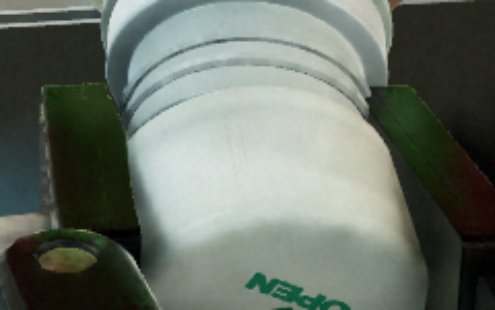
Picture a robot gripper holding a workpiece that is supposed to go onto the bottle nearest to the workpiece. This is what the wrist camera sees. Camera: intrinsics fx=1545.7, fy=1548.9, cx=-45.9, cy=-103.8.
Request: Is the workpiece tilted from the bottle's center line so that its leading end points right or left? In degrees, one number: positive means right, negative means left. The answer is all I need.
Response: -9
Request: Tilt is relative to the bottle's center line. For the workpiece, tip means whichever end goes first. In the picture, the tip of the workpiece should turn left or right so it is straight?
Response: right
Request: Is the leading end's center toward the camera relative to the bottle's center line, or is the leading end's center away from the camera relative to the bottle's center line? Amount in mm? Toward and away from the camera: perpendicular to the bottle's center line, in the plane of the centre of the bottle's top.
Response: 2.0 mm toward
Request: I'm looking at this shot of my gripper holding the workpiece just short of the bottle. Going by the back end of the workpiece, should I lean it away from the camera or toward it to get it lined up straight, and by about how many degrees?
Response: Away from the camera, 7°
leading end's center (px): [245, 190]
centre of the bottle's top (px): [244, 169]
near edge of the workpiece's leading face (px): [242, 80]
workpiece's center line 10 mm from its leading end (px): [261, 265]
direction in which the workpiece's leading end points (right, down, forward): [0.00, -0.57, 0.82]
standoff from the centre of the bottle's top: 4.1 mm
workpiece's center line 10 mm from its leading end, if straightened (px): [245, 273]
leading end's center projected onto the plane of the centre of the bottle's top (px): [245, 157]
